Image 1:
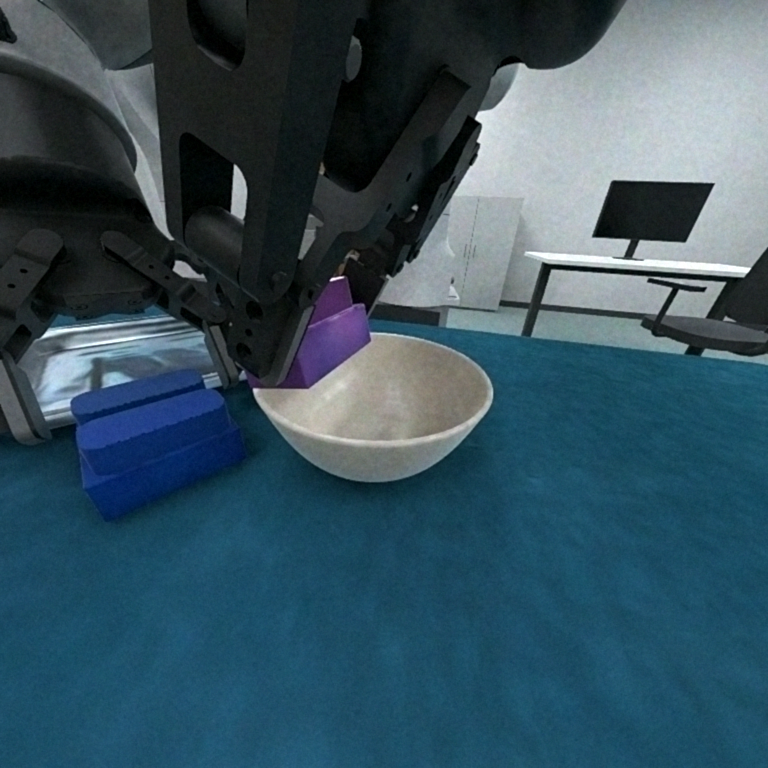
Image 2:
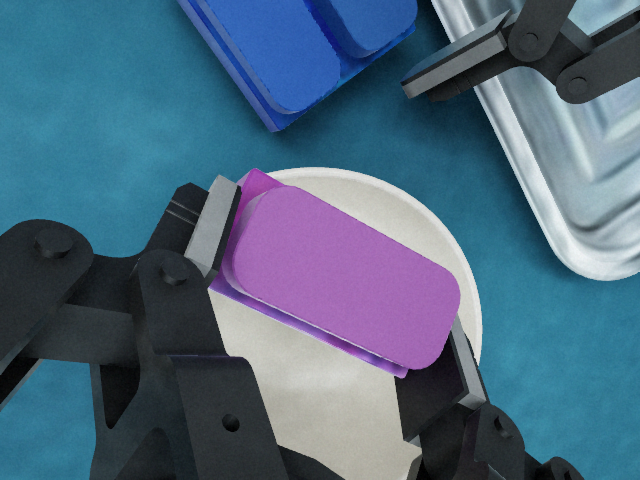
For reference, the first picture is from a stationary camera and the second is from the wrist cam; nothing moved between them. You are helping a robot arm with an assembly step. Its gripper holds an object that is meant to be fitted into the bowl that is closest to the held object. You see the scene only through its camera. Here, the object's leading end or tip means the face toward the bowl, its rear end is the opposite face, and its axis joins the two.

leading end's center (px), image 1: [319, 362]
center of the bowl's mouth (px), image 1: [375, 369]
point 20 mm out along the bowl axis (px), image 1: [376, 332]
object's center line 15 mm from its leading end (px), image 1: [311, 332]
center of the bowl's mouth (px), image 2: [314, 358]
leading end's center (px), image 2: [306, 277]
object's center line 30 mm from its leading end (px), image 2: [348, 280]
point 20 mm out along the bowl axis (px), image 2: [330, 386]
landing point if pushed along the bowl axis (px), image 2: [302, 272]
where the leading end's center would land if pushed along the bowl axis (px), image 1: [320, 373]
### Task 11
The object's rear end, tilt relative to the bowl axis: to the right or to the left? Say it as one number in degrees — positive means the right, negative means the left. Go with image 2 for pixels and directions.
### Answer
7
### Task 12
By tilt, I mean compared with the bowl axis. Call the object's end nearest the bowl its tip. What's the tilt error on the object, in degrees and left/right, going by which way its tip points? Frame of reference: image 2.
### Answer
7° left
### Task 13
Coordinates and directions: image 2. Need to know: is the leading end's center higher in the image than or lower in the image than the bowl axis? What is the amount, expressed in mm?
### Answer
higher, 28 mm
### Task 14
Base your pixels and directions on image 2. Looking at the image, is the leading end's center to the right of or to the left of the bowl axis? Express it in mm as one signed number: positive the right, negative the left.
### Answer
-4
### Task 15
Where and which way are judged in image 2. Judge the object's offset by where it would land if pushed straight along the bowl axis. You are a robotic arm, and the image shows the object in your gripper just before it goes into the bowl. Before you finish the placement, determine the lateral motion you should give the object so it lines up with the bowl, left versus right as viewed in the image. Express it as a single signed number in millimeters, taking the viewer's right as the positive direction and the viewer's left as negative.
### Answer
+4 mm
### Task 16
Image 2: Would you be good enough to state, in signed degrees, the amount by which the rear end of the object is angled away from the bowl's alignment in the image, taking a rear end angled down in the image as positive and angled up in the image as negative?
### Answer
-12°
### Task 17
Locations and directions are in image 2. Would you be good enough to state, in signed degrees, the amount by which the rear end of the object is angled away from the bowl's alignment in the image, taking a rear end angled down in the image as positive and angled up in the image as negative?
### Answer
-12°
